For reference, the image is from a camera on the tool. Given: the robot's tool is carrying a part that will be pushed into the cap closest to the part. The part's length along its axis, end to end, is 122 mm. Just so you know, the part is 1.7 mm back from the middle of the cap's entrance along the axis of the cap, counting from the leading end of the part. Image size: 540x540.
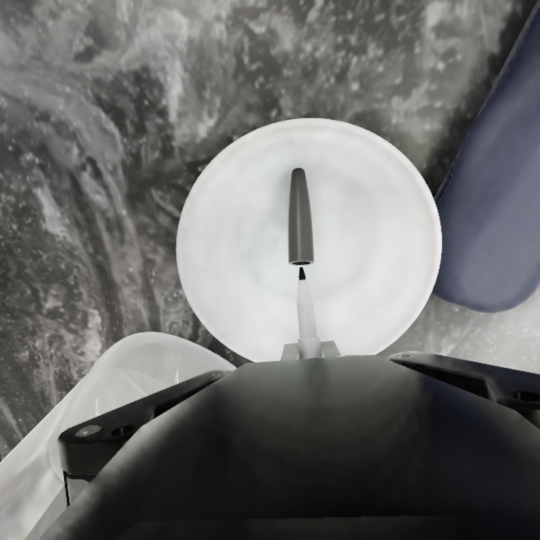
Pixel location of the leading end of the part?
(301, 266)
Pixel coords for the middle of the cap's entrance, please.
(301, 263)
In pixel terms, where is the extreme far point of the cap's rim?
(301, 264)
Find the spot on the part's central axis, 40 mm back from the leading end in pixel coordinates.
(309, 348)
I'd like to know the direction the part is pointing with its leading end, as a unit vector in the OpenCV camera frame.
[-0.09, -0.98, 0.18]
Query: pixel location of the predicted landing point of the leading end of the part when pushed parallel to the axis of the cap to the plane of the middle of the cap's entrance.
(300, 263)
